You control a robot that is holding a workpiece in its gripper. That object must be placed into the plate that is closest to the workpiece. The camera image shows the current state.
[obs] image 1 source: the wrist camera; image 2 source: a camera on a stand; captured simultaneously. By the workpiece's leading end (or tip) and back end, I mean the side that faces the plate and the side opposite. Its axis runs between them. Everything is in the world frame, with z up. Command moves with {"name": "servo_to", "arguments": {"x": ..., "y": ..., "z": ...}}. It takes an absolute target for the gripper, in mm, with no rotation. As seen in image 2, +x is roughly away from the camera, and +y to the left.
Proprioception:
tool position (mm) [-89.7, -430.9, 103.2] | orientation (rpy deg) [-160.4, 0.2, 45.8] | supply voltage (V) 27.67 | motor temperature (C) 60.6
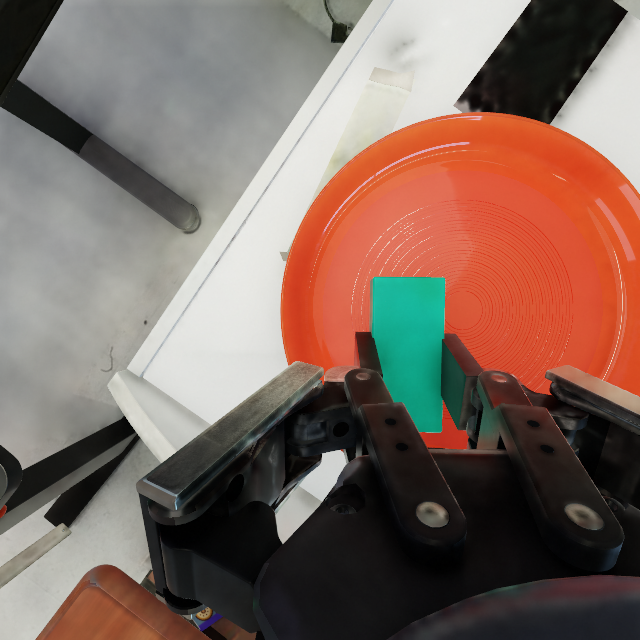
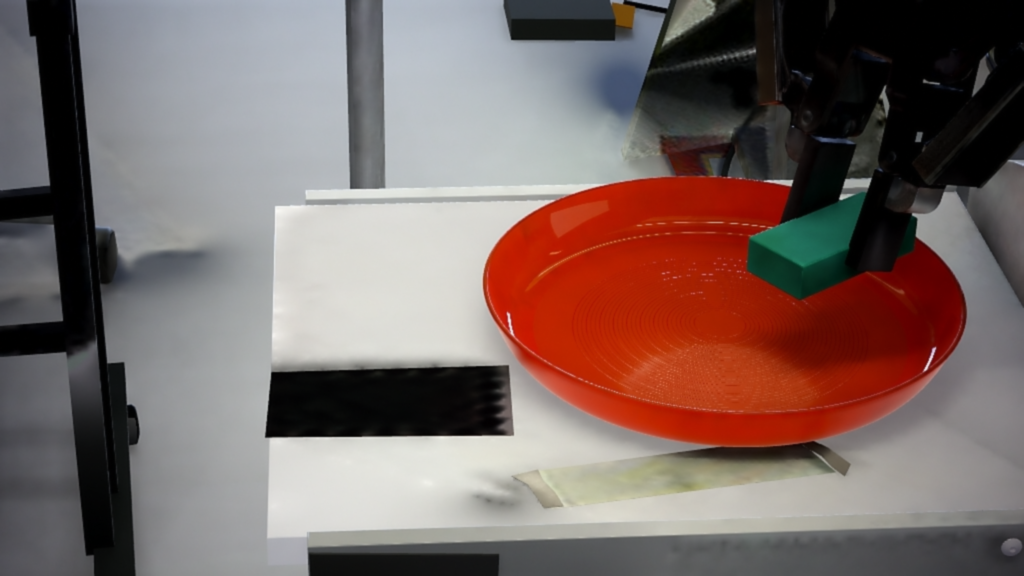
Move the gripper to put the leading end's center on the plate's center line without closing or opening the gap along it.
{"name": "servo_to", "arguments": {"x": -76.6, "y": -392.5, "z": 103.2}}
